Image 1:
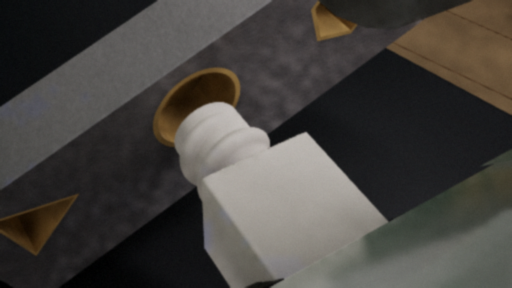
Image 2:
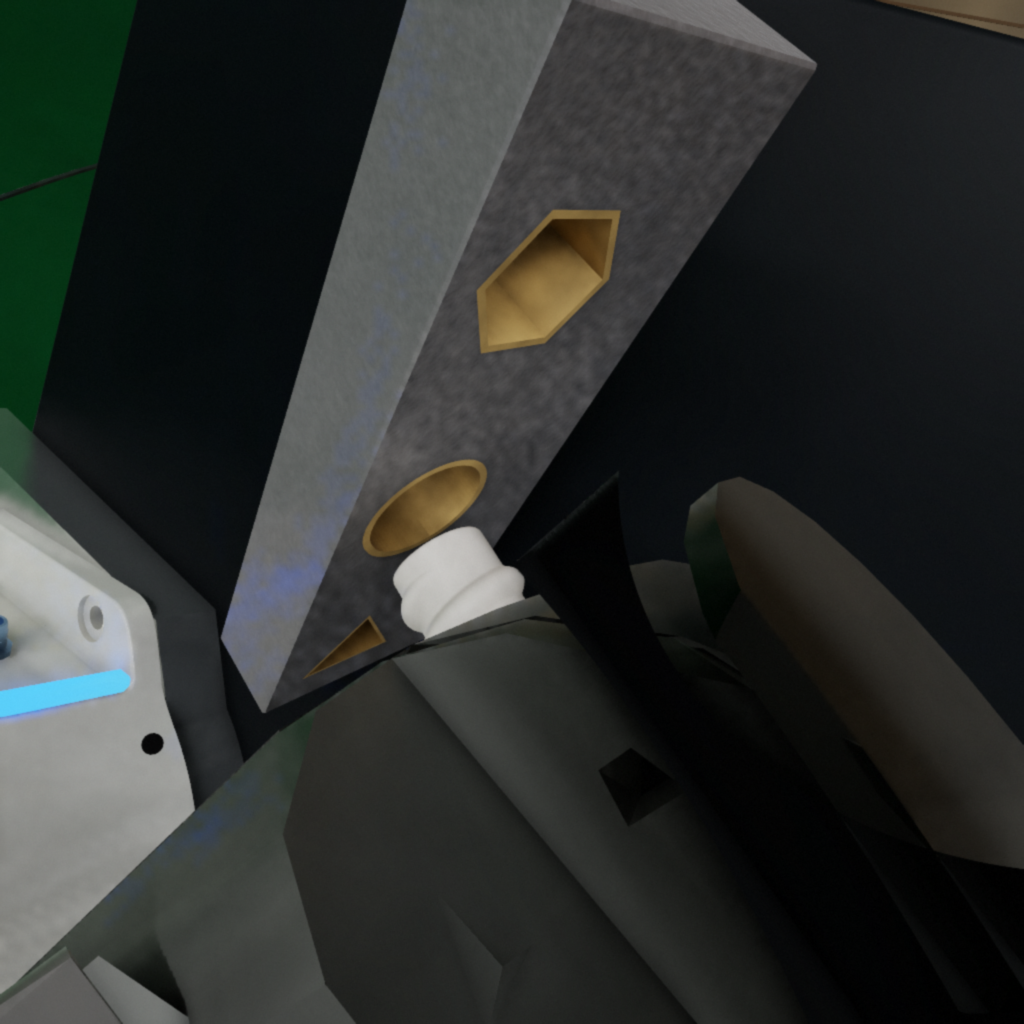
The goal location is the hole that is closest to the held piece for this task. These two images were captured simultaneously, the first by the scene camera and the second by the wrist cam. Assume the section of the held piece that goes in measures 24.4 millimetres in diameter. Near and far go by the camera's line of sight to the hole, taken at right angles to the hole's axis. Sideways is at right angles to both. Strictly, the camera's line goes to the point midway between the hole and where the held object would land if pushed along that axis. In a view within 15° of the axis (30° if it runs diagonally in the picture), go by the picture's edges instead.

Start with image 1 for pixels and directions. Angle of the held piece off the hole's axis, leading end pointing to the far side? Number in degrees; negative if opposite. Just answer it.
2.9
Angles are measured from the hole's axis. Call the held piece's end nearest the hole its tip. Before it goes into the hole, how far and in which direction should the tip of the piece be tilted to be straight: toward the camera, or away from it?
2.9° toward the camera
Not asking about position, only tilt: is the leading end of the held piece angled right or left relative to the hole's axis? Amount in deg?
right, 1.3 degrees
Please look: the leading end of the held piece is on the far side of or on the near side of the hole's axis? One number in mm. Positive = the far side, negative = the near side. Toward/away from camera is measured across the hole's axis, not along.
-3
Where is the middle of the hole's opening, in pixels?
(198, 108)
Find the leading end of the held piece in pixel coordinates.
(205, 129)
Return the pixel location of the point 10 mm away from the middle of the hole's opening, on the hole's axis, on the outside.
(216, 130)
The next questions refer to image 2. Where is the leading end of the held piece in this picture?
(437, 556)
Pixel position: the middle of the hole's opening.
(426, 509)
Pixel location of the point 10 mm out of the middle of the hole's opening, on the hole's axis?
(453, 547)
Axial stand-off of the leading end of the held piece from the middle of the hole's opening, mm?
9 mm
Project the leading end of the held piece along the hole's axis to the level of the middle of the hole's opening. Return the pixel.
(411, 520)
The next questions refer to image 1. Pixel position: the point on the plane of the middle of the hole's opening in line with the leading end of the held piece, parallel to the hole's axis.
(188, 108)
